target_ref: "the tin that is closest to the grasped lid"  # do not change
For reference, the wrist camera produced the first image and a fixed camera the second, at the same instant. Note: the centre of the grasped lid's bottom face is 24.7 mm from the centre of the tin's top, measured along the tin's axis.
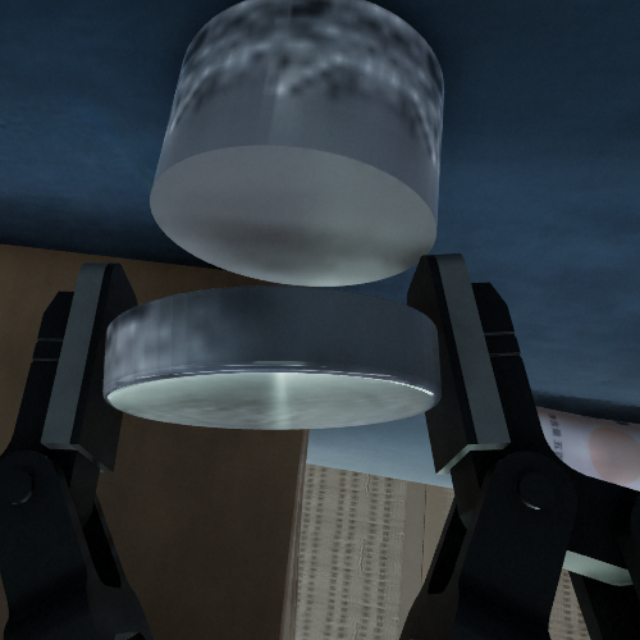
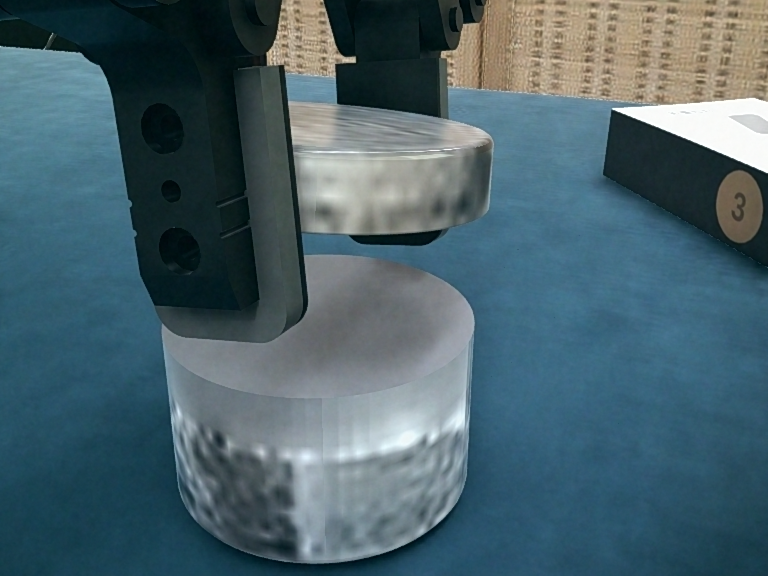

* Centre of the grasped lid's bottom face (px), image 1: (268, 343)
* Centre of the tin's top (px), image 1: (288, 230)
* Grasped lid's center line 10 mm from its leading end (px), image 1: (269, 395)
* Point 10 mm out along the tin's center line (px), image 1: (281, 274)
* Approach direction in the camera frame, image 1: [0.17, -0.92, 0.35]
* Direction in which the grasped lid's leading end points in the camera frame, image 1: [0.01, -0.94, 0.35]
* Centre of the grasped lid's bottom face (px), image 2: (314, 191)
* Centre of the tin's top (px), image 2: (319, 315)
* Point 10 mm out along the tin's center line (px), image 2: (318, 266)
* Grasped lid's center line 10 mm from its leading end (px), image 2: (317, 134)
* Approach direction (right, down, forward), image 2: [-0.01, 0.90, 0.43]
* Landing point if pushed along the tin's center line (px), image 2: (318, 316)
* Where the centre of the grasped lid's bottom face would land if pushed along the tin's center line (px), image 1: (286, 230)
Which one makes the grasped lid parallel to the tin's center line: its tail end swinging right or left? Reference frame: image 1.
Left
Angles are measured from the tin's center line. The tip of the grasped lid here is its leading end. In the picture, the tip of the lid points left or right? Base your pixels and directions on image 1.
left
